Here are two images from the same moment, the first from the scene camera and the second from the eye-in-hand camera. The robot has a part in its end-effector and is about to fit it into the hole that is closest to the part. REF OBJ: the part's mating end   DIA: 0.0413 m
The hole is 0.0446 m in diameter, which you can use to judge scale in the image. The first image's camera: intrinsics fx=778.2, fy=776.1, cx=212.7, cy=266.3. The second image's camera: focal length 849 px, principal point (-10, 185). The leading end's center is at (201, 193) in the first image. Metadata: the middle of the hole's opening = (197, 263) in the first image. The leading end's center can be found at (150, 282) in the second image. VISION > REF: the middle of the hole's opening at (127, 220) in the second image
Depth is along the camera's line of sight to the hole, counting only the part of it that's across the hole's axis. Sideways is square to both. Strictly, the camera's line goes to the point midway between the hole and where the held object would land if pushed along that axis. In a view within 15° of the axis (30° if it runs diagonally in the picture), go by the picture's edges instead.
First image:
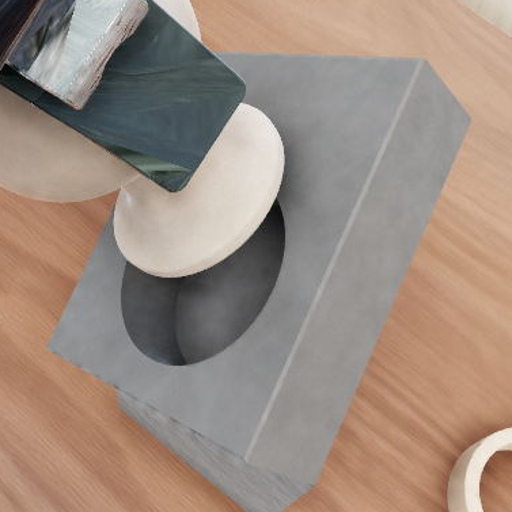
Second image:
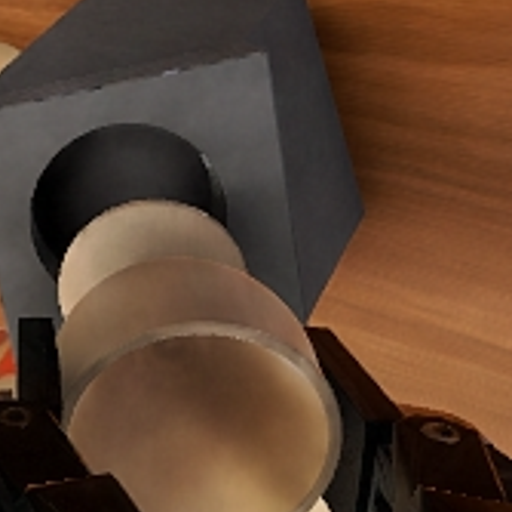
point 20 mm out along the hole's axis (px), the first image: (131, 225)
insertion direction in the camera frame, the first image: [0.62, 0.37, 0.70]
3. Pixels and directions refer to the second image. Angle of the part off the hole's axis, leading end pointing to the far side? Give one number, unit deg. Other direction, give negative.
-7
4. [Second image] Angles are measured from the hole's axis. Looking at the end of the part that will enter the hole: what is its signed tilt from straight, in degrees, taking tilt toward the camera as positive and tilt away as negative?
7°
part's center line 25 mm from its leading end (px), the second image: (166, 341)
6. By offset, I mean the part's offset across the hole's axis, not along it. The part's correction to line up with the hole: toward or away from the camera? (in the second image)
Toward
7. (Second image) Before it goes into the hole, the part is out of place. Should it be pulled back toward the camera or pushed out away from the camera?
Pulled back
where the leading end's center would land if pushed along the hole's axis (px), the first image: (217, 204)
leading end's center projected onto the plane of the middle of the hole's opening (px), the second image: (147, 274)
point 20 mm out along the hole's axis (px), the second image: (136, 247)
